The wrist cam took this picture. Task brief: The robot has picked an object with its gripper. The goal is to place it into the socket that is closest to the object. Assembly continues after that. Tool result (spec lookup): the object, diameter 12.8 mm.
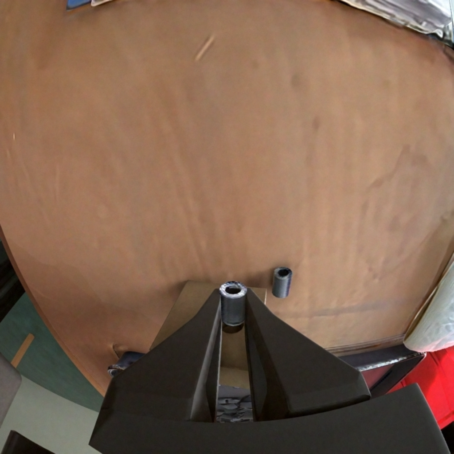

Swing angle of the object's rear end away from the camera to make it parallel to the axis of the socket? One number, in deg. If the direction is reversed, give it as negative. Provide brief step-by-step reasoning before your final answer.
Leading end at [233, 317]
10 mm back along its center line: [233, 302]
If it were straight, that would be at [232, 303]
The difference has a component of 1.1 px away from the camera
At about 1.51 px/mm, that's 1.1 / 1.51 = 0.7 mm
Its rear end leans asin(0.7 / 10) = 4° that way, so its leading end points toward the camera
Answer: -4
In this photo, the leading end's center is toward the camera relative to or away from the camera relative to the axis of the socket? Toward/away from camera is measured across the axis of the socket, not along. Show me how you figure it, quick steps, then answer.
Leading end at [233, 317], socket at [231, 323]
Gap along the axis ≈ 16.1 mm
Pushed straight in, it lands at [234, 335]
Its miss has a component of 12.5 px toward the camera
Scale that way ≈ 1.38 px/mm
Offset = 12.5 / 1.38 = 9.1 mm
Answer: Toward
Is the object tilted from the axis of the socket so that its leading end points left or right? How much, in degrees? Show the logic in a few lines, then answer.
Leading end at [233, 317]
10 mm back along its center line: [233, 302]
If it were straight, that would be at [232, 303]
The difference has a component of 0.8 px right
At about 2.13 px/mm, that's 0.8 / 2.13 = 0.4 mm
Its rear end leans asin(0.4 / 10) = 2° that way, so its leading end points left
Answer: 2° left
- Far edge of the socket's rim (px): [230, 314]
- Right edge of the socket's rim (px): [244, 322]
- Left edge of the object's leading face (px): [220, 317]
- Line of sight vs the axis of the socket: 39°
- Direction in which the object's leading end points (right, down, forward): [0.02, 0.92, 0.39]
